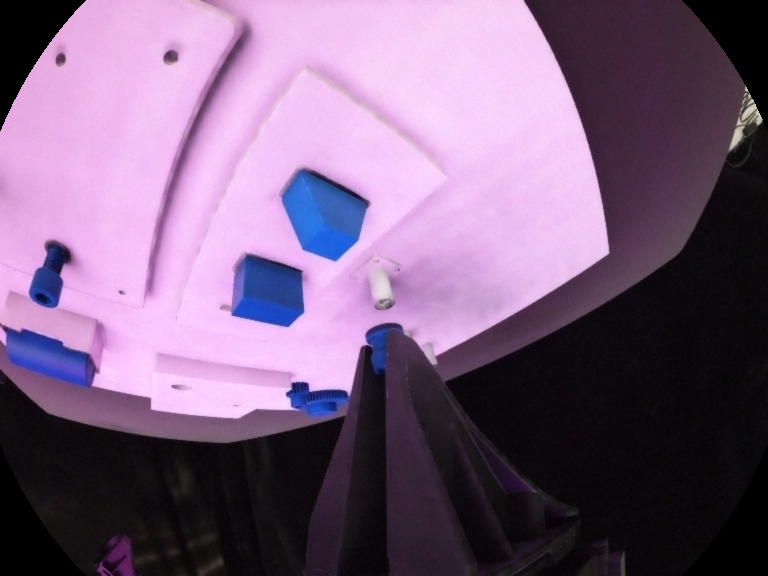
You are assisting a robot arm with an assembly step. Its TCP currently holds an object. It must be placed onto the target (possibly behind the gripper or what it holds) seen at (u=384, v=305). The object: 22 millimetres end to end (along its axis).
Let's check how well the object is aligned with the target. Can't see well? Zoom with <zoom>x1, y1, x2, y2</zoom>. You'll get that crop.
<zoom>310, 280, 410, 380</zoom>
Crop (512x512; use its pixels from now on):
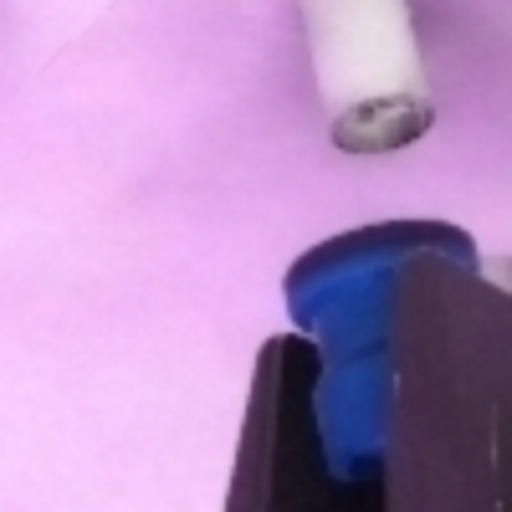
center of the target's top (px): (383, 128)
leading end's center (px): (377, 260)
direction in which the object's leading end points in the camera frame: [-0.21, -0.84, 0.50]
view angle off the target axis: 62°
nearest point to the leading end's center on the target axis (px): (418, 266)
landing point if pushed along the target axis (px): (344, 119)

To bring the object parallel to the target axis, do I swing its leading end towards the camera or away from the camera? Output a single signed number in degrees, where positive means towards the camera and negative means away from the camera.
-1

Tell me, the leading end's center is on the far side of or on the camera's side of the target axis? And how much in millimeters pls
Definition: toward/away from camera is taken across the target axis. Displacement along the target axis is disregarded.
camera's side, 3 mm
